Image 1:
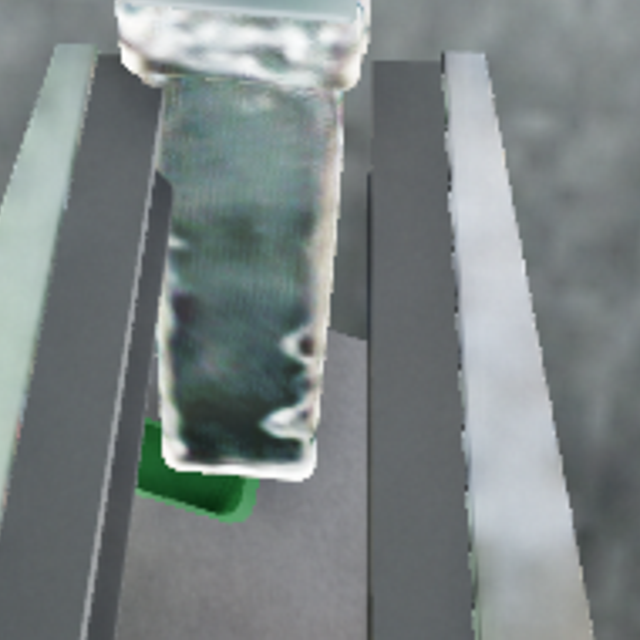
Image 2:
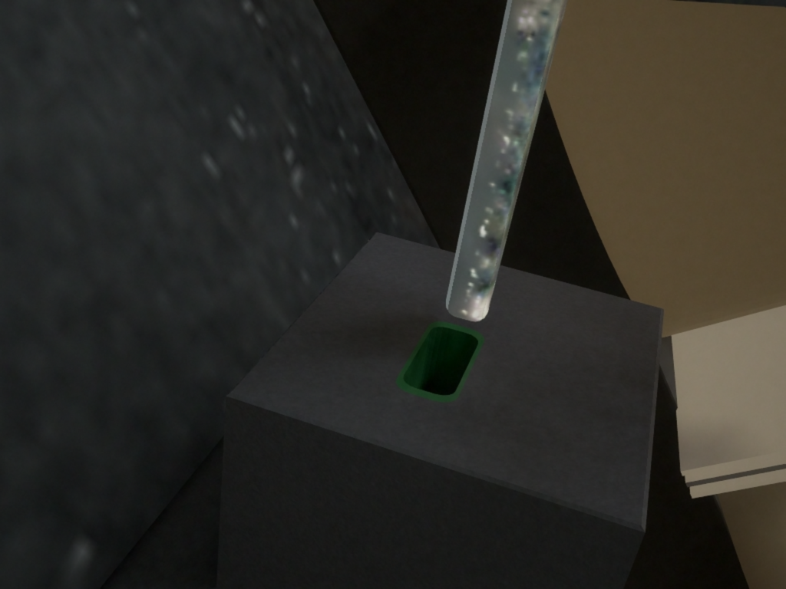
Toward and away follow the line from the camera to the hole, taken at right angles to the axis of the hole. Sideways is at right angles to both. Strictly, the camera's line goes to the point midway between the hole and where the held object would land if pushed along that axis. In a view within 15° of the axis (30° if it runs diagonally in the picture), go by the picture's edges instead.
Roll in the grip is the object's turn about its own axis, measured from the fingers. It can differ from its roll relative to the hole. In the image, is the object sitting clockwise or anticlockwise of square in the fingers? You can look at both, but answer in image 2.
clockwise
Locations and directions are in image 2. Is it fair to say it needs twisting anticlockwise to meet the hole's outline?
No
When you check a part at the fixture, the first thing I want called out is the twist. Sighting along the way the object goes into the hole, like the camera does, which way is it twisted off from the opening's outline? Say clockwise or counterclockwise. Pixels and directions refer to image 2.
counterclockwise
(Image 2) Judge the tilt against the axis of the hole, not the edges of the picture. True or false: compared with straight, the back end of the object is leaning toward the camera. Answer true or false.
true
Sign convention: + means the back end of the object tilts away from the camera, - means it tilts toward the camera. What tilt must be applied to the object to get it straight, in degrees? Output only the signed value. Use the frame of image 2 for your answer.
+14
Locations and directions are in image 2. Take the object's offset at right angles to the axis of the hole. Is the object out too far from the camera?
Yes
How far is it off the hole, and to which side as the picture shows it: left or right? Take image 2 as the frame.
3 mm to the right
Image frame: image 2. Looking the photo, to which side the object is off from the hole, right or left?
Right
